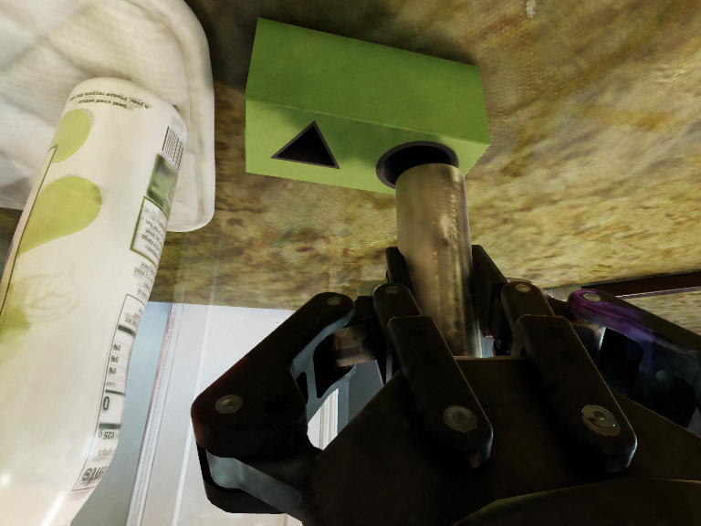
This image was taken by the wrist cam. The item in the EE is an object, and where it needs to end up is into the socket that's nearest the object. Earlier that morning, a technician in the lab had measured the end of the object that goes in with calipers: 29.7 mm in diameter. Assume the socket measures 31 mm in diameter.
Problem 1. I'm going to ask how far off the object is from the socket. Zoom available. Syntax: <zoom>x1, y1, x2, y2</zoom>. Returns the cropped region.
<zoom>280, 130, 540, 390</zoom>
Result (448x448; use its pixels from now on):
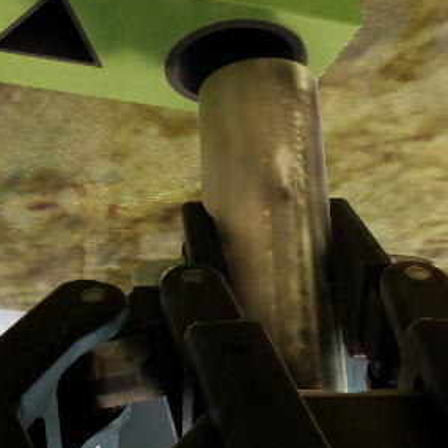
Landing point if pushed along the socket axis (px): (255, 64)
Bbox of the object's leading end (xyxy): [198, 55, 317, 118]
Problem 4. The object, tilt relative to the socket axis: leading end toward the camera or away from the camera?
Toward
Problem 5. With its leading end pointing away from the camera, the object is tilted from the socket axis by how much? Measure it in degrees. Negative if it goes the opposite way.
-4
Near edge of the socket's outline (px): (231, 27)
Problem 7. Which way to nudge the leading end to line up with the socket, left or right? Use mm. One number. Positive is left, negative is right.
5.2
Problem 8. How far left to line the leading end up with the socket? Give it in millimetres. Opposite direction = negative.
5.2
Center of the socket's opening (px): (235, 67)
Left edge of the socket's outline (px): (175, 73)
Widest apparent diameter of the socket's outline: 121 px
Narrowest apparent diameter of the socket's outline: 73 px
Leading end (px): (256, 89)
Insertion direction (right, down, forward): [0.02, -0.91, 0.41]
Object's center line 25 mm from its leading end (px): (262, 178)
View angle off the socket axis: 53 degrees
